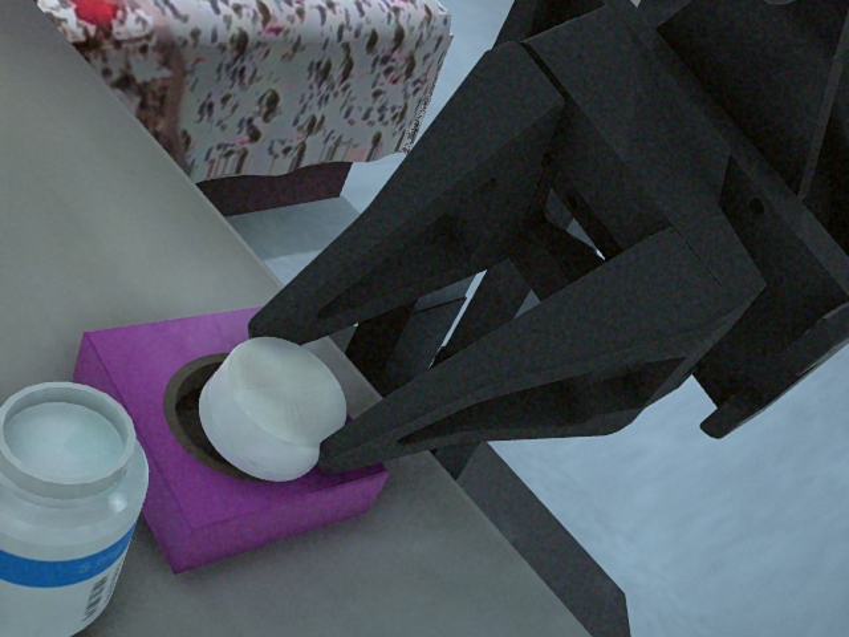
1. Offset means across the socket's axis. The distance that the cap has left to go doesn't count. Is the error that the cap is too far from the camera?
No

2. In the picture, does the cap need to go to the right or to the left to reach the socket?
It needs to go to the left.

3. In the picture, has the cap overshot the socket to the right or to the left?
It has overshot to the right.

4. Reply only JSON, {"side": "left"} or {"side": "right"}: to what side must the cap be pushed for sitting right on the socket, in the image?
{"side": "left"}

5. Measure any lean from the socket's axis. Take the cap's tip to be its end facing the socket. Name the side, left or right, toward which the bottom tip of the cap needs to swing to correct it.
right
